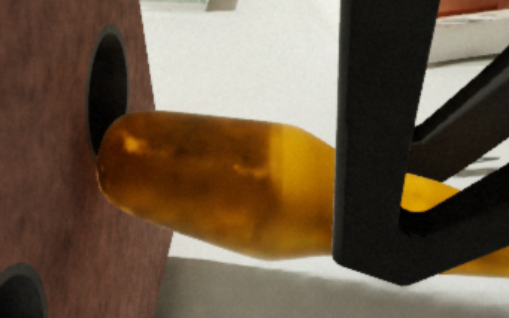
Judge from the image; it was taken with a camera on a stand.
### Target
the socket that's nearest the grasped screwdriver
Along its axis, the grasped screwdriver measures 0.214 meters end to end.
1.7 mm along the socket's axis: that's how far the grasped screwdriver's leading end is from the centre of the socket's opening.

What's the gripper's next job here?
Swing the grasped screwdriver's tail end 8.2° toward the top of the picture and 3.4° nearer to the camera, pivoting on its leading end. Move the grasped screwdriver 10.5 mm toward the top of the picture and 8.1 mm further from the camera. Then push it straight in.

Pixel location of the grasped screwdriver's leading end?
(102, 153)

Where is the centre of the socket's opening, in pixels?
(109, 99)

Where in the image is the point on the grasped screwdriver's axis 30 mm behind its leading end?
(258, 188)

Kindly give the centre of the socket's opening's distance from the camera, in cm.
13.4 cm

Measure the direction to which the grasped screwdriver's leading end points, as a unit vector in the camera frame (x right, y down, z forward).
[-0.97, -0.22, 0.06]

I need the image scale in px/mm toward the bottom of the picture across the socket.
5.1

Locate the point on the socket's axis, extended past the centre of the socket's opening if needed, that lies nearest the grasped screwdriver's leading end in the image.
(117, 99)

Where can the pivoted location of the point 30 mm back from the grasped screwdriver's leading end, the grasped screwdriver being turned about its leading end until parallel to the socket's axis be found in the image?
(262, 166)

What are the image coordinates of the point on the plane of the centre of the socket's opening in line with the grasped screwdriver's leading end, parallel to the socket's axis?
(93, 152)
